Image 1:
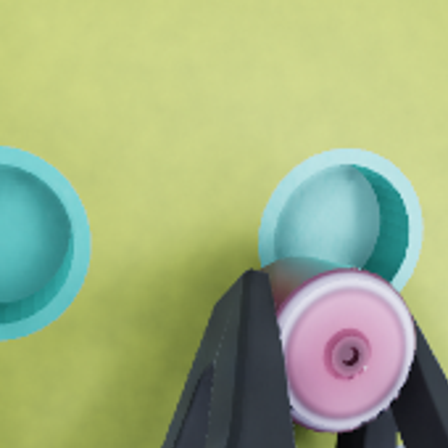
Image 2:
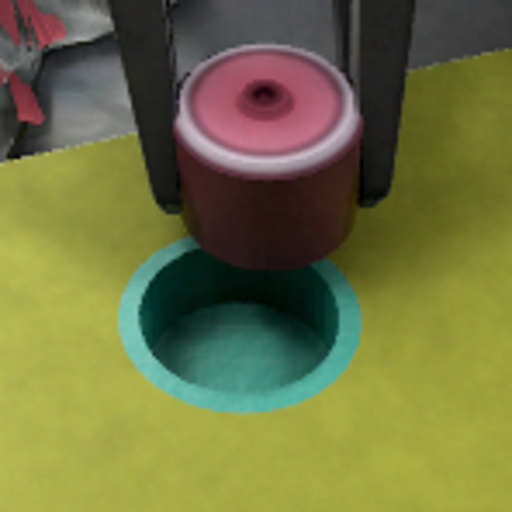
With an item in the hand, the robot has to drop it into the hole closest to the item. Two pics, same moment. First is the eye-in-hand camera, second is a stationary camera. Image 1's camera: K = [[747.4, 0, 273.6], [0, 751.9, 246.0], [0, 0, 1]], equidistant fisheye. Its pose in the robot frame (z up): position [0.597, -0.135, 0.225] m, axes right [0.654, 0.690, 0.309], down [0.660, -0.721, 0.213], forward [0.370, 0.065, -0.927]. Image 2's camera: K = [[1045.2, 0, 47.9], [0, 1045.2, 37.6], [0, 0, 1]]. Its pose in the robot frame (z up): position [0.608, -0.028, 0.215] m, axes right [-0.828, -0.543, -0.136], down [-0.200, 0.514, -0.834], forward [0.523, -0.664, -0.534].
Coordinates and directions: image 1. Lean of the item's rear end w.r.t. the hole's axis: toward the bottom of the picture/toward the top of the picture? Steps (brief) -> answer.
Leading end at [297, 329]
20 mm back along its center line: [347, 354]
If it were straight, that would be at [342, 371]
The difference has a component of 15.7 px toward the top of the picture
At about 6.23 px/mm, that's 15.7 / 6.23 = 2.5 mm
Its rear end leans asin(2.5 / 20) = 7° that way, so its leading end points toward the bottom of the picture
So: up
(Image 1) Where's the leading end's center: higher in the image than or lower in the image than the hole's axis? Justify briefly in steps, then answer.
Leading end at [297, 329], hole at [344, 238]
Gap along the axis ≈ 4.7 mm
Pushed straight in, it lands at [288, 321]
Its miss has a component of 78.0 px toward the bottom of the picture
Scale that way ≈ 5.42 px/mm
Offset = 78.0 / 5.42 = 14.4 mm
So: lower
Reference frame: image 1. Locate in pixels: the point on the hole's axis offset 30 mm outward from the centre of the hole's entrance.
[426, 281]
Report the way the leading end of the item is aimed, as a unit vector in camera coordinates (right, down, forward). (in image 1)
[-0.34, -0.09, 0.93]
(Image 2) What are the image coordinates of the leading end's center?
[266, 199]
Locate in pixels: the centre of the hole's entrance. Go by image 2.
[237, 312]
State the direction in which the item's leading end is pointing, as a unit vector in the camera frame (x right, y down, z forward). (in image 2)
[0.14, 0.76, 0.64]
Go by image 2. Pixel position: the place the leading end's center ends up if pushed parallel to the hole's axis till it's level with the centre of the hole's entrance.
[267, 223]
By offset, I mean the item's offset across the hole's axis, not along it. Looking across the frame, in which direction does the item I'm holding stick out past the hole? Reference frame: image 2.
To the right.
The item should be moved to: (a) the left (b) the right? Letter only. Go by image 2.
a
